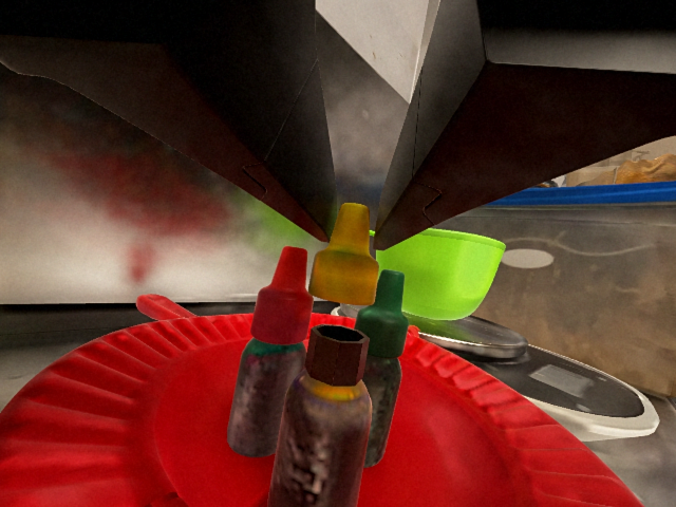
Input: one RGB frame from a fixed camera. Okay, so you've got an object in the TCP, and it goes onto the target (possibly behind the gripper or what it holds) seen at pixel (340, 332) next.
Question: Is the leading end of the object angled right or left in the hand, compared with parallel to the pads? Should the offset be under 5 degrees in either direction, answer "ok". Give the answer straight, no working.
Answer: ok
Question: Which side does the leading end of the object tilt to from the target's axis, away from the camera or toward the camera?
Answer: Toward
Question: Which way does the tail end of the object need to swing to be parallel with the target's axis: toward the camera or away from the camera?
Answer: Toward
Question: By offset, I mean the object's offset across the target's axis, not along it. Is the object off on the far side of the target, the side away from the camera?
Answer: Yes
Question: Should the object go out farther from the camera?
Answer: No
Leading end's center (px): [340, 299]
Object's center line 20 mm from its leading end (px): [350, 237]
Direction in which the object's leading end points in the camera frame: [-0.16, 0.99, -0.04]
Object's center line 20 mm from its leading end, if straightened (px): [351, 237]
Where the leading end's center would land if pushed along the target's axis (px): [336, 323]
